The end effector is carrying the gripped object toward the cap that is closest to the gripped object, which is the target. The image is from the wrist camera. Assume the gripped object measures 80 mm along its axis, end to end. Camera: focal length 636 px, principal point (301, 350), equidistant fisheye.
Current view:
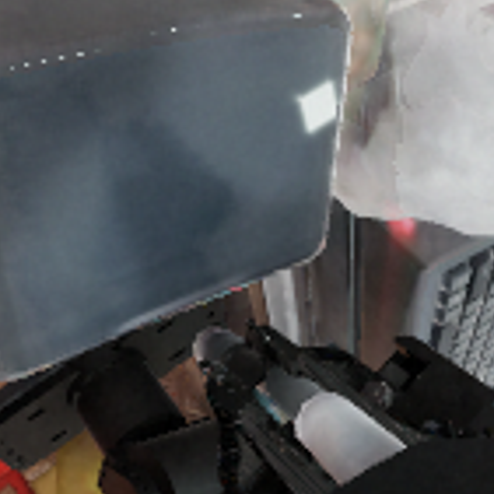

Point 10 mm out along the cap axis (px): (258, 379)
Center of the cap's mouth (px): (244, 369)
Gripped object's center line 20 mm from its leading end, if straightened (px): (322, 407)
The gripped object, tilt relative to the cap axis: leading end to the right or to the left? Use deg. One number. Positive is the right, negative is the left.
3.5
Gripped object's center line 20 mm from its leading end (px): (315, 413)
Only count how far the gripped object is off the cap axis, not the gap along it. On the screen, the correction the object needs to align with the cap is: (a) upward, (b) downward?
(a) upward
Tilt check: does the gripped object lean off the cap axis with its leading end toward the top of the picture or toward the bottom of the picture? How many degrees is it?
2.9° up
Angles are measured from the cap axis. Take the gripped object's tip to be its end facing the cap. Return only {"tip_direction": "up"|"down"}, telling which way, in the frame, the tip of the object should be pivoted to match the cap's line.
{"tip_direction": "down"}
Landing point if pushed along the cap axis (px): (270, 374)
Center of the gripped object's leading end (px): (282, 382)
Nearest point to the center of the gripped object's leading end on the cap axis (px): (254, 376)
